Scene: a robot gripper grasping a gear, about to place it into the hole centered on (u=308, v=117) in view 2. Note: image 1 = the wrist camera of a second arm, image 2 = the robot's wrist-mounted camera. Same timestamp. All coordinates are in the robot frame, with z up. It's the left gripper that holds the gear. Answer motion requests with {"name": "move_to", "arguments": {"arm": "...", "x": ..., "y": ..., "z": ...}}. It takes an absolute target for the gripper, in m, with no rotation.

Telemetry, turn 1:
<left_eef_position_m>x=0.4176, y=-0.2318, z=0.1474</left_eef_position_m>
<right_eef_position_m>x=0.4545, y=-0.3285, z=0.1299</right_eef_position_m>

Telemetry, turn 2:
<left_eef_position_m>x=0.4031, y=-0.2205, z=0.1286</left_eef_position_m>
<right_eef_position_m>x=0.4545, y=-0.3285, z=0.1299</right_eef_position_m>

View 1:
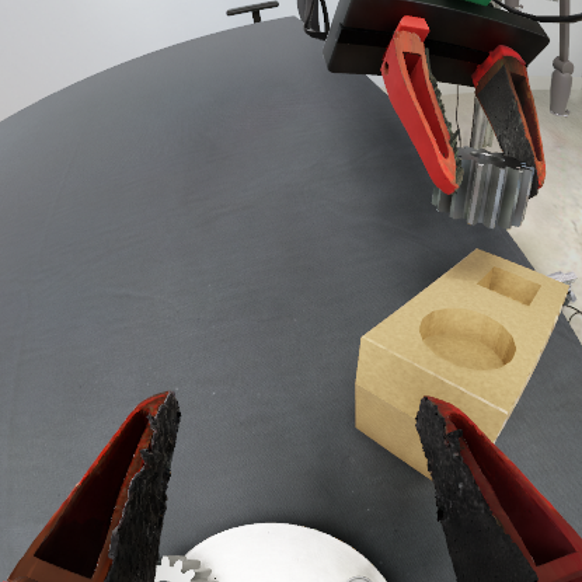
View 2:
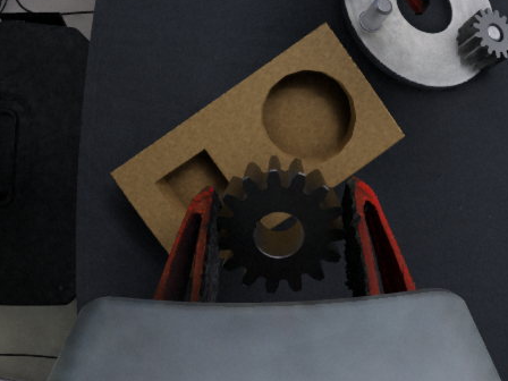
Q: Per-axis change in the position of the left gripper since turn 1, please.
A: x=-0.0145, y=0.0113, z=-0.0188
